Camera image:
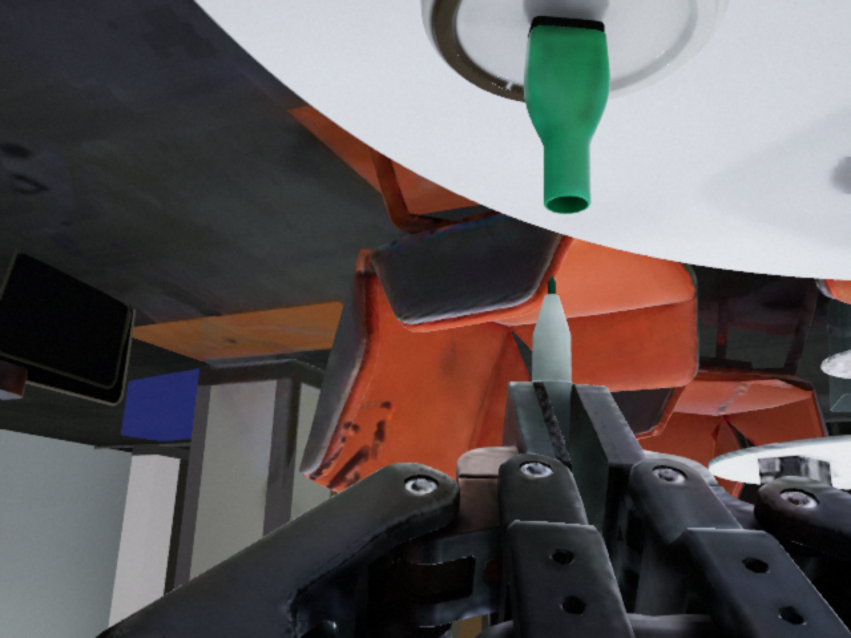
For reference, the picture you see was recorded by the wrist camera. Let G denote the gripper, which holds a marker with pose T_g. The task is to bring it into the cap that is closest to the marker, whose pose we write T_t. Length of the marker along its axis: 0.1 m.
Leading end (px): (551, 273)
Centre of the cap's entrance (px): (567, 204)
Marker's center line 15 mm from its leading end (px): (551, 339)
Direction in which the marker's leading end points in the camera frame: [0.04, -0.98, 0.21]
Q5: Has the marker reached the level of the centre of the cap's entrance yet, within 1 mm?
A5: No
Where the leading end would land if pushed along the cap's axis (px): (551, 205)
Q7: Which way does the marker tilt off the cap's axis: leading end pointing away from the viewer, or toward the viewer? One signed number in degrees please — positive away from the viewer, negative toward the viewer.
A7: -5
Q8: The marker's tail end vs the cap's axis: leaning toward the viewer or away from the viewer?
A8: Away
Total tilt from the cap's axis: 5°
